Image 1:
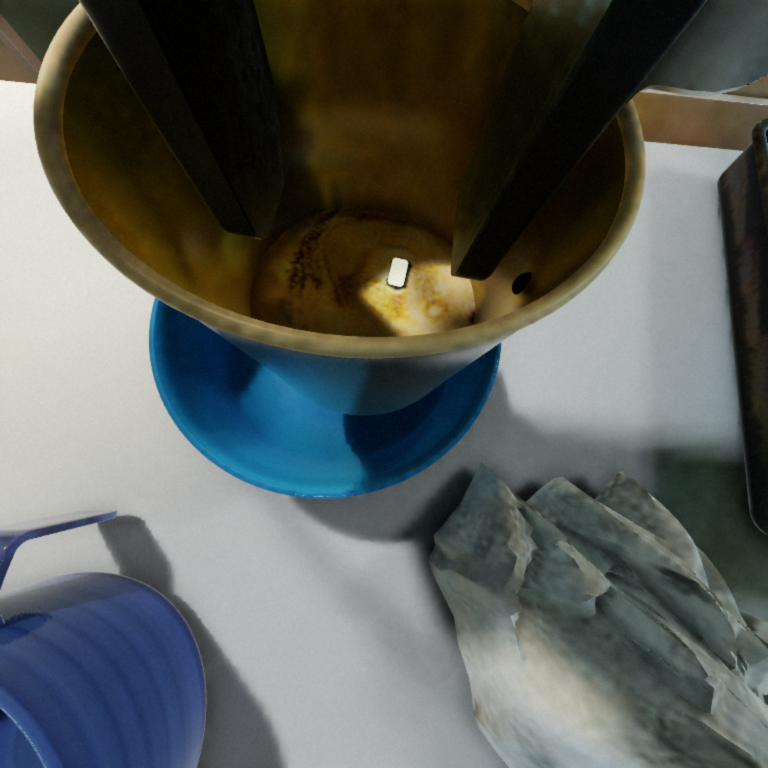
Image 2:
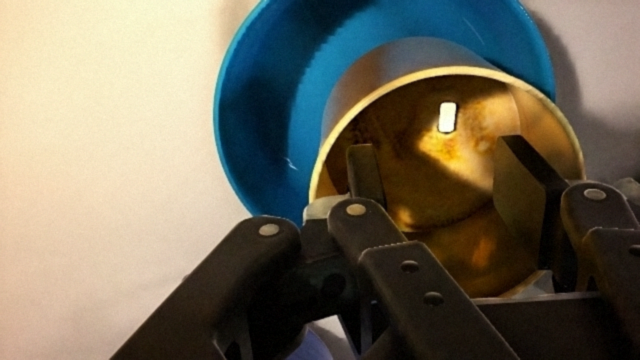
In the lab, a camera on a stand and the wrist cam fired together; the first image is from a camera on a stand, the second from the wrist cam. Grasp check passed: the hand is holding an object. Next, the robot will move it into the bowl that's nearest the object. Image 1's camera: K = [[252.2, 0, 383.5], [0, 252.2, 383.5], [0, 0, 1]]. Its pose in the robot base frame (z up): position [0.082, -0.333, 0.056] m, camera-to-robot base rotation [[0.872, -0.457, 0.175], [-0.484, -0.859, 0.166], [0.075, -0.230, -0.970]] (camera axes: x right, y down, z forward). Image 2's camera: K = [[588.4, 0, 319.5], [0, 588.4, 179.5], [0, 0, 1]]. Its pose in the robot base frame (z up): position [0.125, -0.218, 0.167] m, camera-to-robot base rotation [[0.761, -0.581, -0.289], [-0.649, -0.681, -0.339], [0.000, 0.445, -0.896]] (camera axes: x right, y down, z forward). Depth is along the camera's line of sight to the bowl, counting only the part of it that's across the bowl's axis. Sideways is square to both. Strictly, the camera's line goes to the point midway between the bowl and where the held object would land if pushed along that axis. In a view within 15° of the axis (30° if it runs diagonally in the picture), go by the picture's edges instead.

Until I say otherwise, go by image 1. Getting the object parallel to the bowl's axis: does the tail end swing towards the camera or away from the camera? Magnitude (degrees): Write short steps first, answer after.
Leading end at (365, 317)
50 mm back along its center line: (368, 138)
If it were straight, that would be at (366, 145)
The difference has a component of 7.4 px away from the camera
At about 5.43 px/mm, that's 7.4 / 5.43 = 1.4 mm
Its tail end leans asin(1.4 / 50) = 2° that way, so its leading end points towards the camera
Answer: 2° towards
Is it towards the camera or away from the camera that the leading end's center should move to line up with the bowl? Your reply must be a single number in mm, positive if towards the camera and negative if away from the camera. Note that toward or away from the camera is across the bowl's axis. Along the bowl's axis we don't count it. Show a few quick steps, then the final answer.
Image 1: leading end at (365, 317), bowl at (335, 312)
Image 2: leading end at (414, 132), bowl at (383, 128)
Let g be the gap along the axis, d the offset away from image 1's camera, and s the offset to the right in image 1
s ≈ 9.8 mm
In image 1 it looks -3.4 mm out along the axis: 0.49 g + 0.86 d - 0.1 s = -3.4
In image 2 it looks 4.1 mm out along the axis: 0.38 g - 0.92 d - 0.04 s = 4.1
Solving: g = 2.1 mm, d = -4.0 mm
Answer: -4.0
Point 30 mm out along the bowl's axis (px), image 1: (319, 245)
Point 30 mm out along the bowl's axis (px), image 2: (393, 165)
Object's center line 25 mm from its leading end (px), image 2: (426, 160)
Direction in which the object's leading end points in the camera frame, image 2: [0.00, -0.42, 0.91]
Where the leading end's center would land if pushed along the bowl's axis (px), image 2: (414, 130)
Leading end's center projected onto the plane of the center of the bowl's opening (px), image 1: (365, 320)
